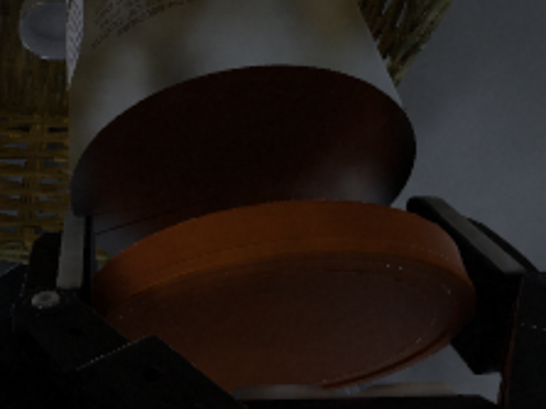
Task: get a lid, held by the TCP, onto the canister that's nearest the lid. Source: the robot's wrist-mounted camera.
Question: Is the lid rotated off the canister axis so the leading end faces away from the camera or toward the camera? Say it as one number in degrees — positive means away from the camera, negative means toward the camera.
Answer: -3
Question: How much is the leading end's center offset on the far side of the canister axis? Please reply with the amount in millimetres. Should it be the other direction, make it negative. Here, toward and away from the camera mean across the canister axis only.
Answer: 12.6
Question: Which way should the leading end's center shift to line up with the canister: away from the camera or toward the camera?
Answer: Toward
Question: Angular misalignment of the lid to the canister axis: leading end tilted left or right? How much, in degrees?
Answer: Right, 1°
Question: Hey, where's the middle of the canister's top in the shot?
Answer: (238, 191)
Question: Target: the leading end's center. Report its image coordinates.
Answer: (263, 299)
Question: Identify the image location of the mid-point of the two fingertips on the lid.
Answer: (238, 224)
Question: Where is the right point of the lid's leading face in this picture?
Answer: (457, 270)
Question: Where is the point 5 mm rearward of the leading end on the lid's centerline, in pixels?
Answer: (268, 321)
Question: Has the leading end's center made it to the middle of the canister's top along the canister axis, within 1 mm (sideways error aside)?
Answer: No
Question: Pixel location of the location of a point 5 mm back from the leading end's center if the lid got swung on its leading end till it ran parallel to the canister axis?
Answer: (268, 321)
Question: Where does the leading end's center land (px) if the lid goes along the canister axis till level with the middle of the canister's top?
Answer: (247, 222)
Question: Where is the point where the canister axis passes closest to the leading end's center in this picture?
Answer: (255, 270)
